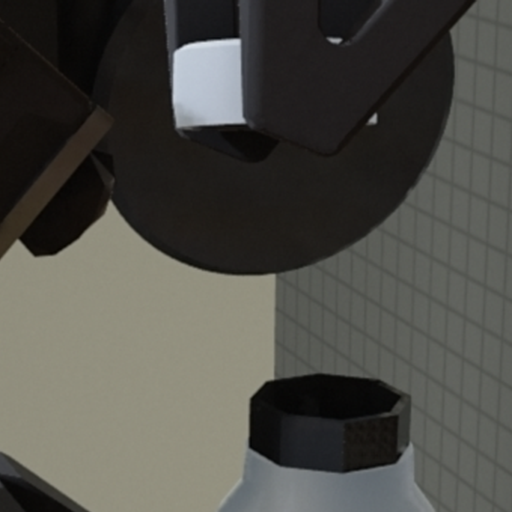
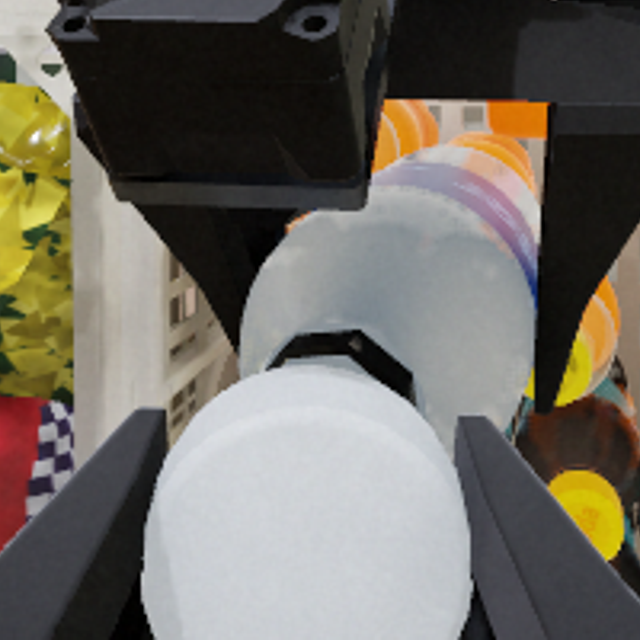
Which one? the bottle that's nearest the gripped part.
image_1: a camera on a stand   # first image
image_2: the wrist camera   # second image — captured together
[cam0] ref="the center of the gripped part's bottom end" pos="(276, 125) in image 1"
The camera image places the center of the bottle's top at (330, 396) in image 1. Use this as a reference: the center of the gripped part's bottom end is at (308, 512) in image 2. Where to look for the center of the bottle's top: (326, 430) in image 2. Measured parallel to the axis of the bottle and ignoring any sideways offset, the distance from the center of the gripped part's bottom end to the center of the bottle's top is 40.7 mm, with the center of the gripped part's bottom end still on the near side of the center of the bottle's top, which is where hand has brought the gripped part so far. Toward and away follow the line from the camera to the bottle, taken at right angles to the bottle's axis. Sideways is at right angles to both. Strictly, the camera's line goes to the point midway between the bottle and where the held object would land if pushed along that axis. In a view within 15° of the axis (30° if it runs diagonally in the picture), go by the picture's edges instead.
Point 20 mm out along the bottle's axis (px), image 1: (332, 269)
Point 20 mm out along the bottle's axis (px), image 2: (291, 488)
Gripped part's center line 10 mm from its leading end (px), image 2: (306, 565)
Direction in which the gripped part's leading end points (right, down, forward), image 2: [0.01, -0.04, 1.00]
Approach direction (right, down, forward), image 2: [0.22, 0.00, 0.98]
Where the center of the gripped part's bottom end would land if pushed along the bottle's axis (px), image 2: (377, 387)
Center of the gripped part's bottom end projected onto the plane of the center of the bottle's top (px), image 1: (274, 387)
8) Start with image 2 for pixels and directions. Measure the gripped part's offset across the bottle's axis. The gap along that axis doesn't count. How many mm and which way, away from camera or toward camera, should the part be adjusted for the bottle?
9 mm away from the camera.
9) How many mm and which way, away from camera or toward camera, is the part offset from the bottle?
9 mm toward the camera.
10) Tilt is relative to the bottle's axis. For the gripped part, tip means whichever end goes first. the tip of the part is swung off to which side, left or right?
left
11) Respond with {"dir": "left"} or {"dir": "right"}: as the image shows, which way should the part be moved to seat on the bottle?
{"dir": "left"}
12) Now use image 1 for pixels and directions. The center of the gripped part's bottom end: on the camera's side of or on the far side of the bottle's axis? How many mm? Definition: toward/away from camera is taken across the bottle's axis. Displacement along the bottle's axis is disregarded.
Far side, 4 mm
